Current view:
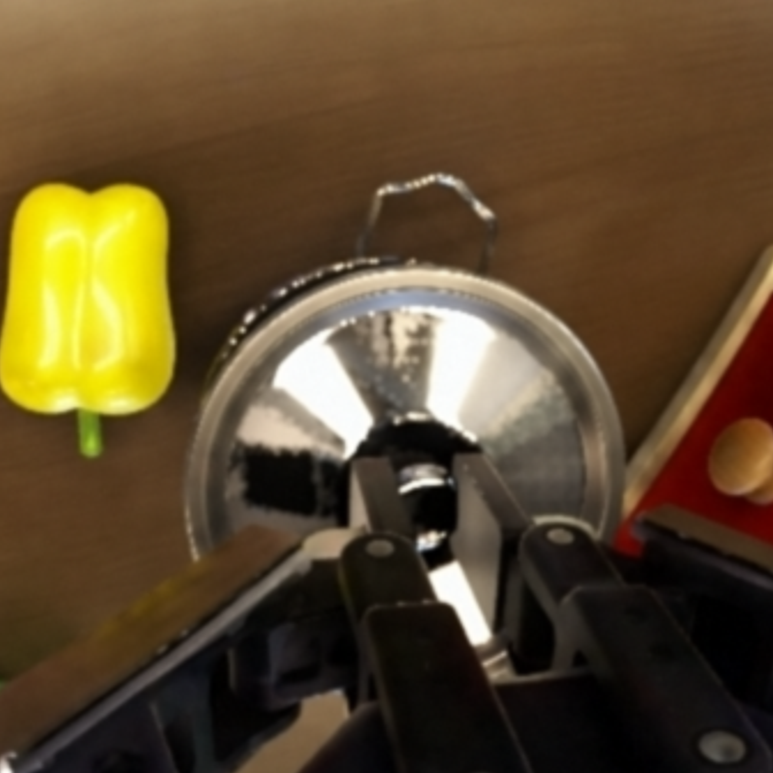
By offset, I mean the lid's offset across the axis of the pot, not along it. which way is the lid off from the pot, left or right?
left
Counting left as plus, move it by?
-4.8 mm
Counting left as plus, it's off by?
4.8 mm
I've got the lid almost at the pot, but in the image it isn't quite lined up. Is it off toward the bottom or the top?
top
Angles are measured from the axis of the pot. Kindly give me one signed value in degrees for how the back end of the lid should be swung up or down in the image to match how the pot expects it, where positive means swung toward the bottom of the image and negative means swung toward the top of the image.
+11°
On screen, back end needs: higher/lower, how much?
Lower, 11°
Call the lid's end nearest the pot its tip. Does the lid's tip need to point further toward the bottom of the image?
No
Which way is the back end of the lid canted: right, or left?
It's canted left.
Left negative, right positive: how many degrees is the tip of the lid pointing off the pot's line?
7°
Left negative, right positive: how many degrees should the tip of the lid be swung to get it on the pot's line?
-7°
